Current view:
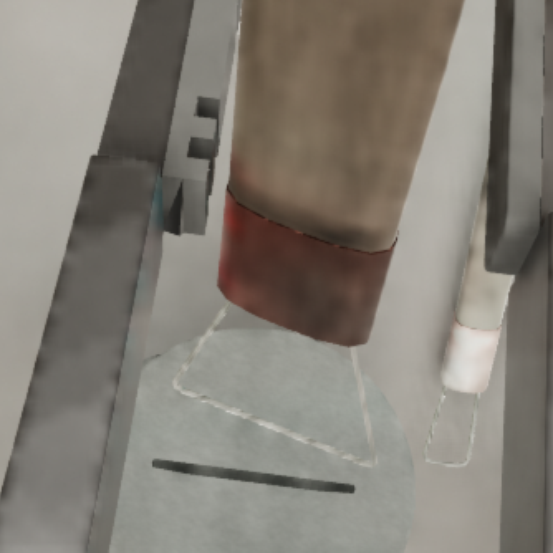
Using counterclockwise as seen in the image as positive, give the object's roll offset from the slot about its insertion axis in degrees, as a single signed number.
-15

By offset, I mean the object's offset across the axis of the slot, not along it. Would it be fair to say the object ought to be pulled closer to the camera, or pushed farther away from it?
pushed

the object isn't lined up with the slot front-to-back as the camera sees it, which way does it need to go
back, away from the camera

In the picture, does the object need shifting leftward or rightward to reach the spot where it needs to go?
It needs shifting leftward.

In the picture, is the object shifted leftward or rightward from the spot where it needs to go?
It's shifted rightward.

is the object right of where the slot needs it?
yes
